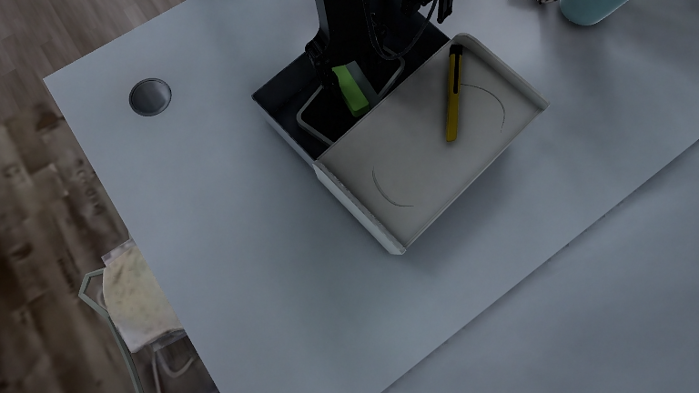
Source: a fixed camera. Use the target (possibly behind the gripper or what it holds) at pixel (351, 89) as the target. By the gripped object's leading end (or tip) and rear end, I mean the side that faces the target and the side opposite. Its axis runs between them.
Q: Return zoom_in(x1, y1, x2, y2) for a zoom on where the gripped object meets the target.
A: zoom_in(230, 0, 440, 210)
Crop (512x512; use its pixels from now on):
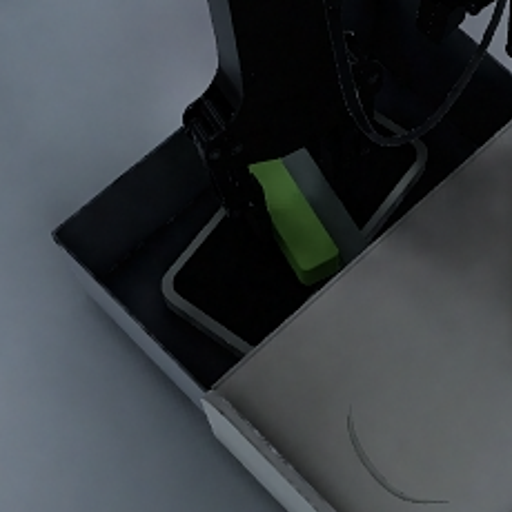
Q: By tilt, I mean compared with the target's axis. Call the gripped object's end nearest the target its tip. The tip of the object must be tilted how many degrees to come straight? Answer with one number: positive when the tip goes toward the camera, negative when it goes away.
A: -4.3°
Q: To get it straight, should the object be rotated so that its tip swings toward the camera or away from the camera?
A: Away from the camera
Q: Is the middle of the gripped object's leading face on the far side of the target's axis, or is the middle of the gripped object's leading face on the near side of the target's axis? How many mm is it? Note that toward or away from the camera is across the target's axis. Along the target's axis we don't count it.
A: 0.9 mm to the near side
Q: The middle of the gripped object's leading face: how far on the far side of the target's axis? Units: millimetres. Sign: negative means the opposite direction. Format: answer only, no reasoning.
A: -0.9
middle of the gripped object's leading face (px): [297, 211]
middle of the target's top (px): [297, 217]
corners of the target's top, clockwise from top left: [327, 78], [437, 148], [264, 368], [150, 289]
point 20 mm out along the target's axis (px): [297, 195]
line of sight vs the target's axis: 31.6 degrees
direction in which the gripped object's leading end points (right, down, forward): [0.05, 0.27, 0.96]
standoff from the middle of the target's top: 7.4 mm
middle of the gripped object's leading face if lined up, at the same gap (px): [297, 209]
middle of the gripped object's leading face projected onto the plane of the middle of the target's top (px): [297, 218]
